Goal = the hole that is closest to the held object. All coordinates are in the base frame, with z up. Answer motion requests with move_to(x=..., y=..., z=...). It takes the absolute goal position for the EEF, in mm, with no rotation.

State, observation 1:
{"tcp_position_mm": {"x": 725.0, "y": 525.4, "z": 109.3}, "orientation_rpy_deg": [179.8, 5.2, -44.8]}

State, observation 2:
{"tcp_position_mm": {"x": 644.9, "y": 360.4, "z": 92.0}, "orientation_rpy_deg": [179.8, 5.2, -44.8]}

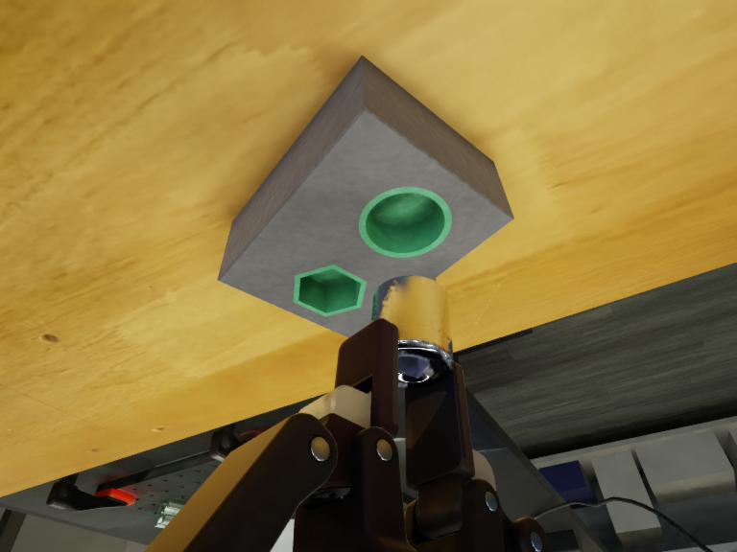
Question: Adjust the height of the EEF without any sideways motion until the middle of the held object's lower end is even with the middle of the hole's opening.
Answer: move_to(x=644.9, y=360.4, z=59.6)
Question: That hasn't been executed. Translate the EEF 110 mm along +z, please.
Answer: move_to(x=644.9, y=360.4, z=202.0)
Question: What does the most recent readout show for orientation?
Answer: [179.8, 5.2, -44.8]
